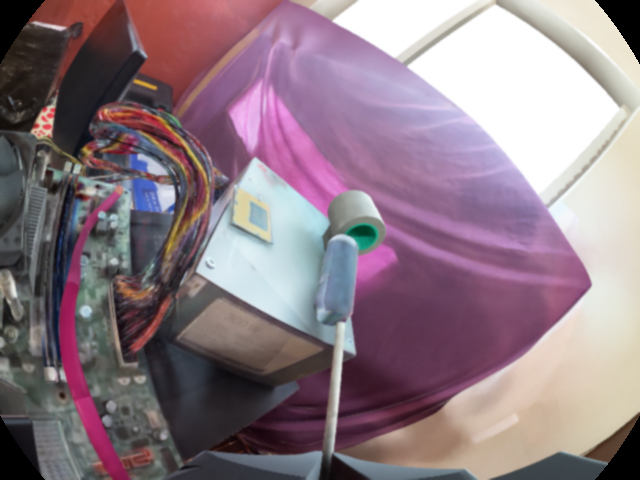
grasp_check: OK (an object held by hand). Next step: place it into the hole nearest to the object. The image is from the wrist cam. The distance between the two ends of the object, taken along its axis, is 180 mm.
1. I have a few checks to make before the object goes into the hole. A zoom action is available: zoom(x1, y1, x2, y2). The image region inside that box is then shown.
zoom(280, 180, 430, 330)
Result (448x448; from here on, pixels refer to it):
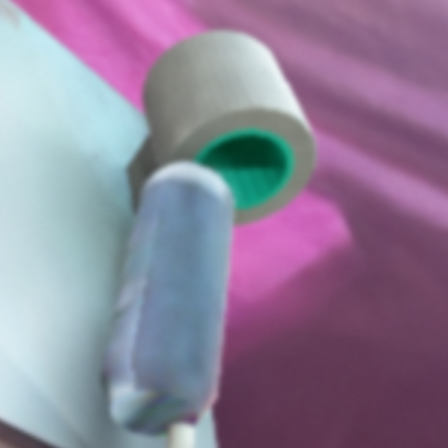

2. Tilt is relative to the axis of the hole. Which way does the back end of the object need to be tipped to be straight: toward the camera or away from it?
The back end needs to be tipped away from the camera.

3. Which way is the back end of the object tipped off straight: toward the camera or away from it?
The back end is tipped toward the camera.

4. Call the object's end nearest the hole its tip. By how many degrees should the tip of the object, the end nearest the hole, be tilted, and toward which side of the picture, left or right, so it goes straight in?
14° to the left

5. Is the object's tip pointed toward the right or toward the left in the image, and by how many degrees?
Toward the right, 14°

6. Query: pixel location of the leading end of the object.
(189, 188)

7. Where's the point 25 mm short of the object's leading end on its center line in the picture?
(180, 264)

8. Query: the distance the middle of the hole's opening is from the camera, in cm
18.2 cm

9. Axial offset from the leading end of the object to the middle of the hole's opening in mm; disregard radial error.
2 mm

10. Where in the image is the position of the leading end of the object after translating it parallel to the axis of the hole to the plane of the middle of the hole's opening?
(187, 183)

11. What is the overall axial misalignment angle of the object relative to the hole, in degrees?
16
